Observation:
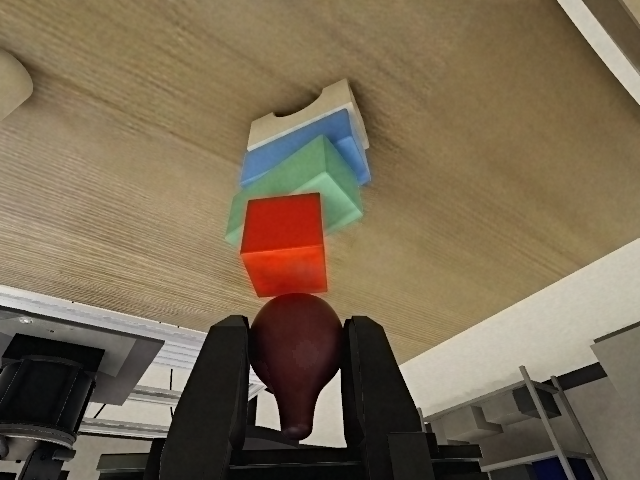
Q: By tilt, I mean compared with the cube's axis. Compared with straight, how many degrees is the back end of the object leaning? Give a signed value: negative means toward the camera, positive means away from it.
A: -12.0°

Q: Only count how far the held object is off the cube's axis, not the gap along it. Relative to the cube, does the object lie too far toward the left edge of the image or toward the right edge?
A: It lies too far toward the right edge.

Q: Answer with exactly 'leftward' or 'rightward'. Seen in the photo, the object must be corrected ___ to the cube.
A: leftward

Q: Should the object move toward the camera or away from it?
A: toward

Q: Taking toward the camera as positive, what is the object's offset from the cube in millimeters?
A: -6.7 mm
